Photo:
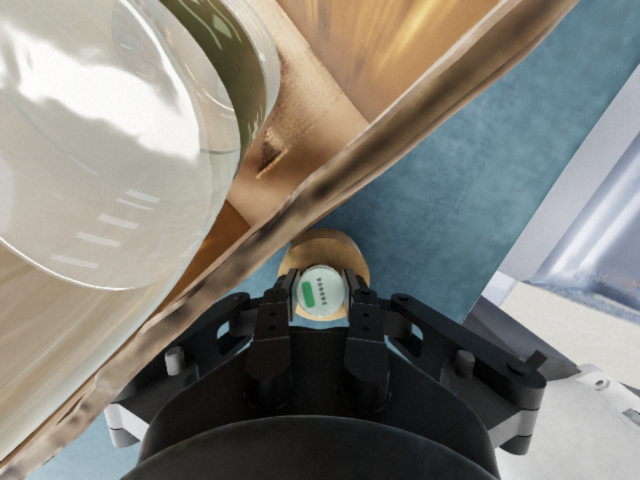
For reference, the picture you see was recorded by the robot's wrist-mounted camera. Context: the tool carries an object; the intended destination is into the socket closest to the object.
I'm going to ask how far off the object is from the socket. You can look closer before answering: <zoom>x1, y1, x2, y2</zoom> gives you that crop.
<zoom>260, 240, 370, 350</zoom>
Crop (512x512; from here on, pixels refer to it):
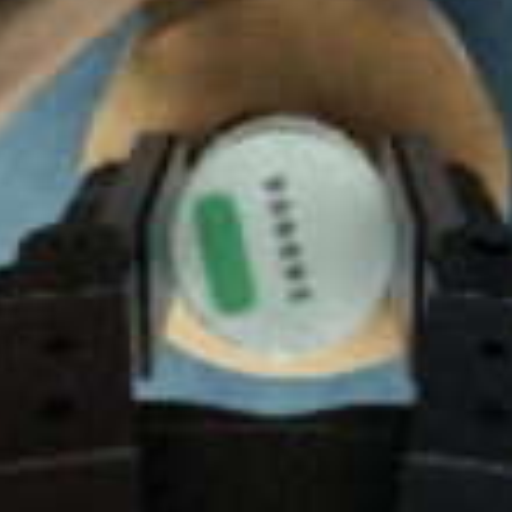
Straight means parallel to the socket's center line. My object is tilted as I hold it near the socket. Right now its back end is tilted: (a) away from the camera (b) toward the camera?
b
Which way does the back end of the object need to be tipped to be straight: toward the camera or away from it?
The back end needs to be tipped away from the camera.
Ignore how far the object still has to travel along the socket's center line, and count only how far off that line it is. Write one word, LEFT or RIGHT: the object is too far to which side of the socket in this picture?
LEFT
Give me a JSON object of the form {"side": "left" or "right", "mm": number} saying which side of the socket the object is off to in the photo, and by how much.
{"side": "left", "mm": 2.2}
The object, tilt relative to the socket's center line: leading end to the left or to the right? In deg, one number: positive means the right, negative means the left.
1
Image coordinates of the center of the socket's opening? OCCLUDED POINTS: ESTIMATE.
[296, 198]
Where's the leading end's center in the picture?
[283, 218]
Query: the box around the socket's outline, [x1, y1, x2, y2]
[187, 97, 405, 292]
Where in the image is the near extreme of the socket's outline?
[294, 97]
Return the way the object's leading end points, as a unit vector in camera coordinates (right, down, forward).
[0.02, 0.07, 1.00]
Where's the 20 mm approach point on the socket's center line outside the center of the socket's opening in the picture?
[298, 264]
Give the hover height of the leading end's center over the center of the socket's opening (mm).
7.0 mm
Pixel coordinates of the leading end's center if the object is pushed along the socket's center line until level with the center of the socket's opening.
[283, 197]
